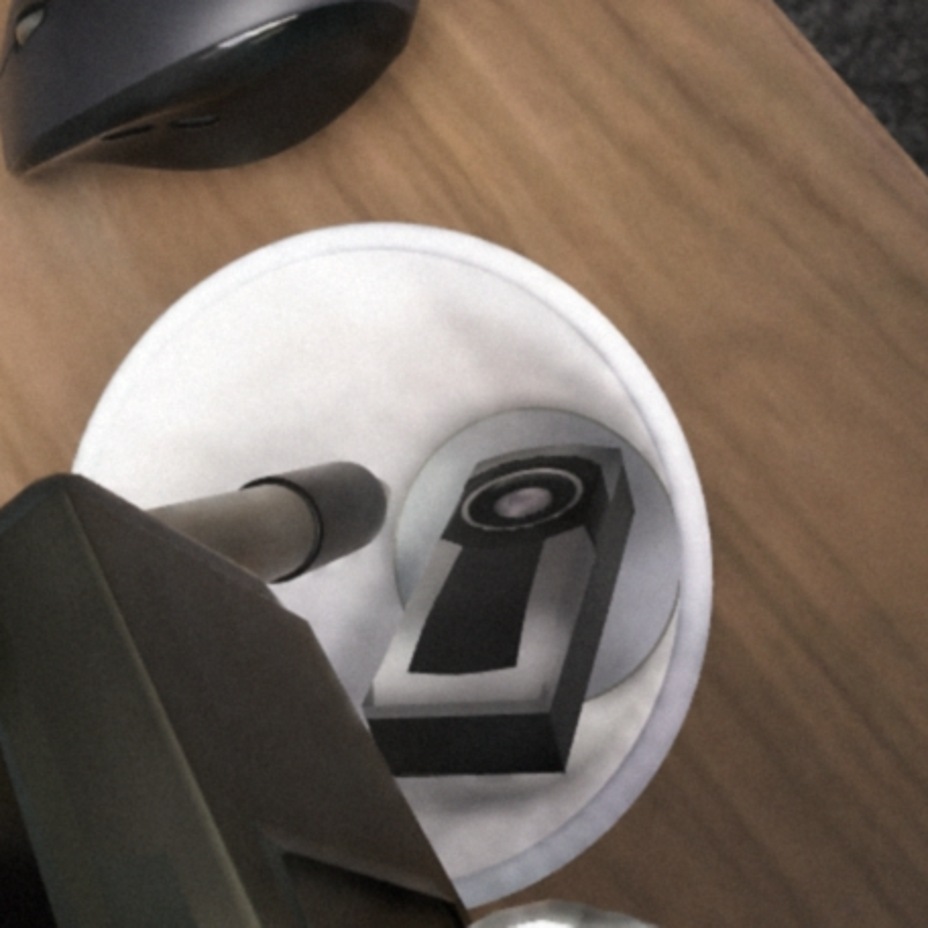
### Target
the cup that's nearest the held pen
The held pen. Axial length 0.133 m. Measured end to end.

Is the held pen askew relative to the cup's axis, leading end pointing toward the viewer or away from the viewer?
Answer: away
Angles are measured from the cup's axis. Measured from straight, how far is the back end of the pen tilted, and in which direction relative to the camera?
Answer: 9°, toward the camera
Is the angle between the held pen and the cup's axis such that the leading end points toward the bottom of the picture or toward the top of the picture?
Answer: up
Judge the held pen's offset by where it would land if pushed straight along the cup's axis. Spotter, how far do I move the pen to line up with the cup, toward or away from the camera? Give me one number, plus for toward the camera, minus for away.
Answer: -8.2 mm
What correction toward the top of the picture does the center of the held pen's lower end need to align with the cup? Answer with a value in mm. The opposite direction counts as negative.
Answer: -7.9
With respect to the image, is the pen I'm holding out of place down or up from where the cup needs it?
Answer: up
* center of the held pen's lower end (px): [375, 495]
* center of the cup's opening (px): [353, 559]
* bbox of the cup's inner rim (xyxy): [76, 247, 679, 892]
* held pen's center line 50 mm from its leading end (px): [266, 532]
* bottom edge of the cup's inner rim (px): [343, 895]
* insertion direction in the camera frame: [0.37, 0.13, 0.92]
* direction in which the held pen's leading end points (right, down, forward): [0.22, 0.04, 0.97]
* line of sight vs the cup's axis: 21 degrees
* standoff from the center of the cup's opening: 15.3 mm
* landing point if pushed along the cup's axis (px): [415, 499]
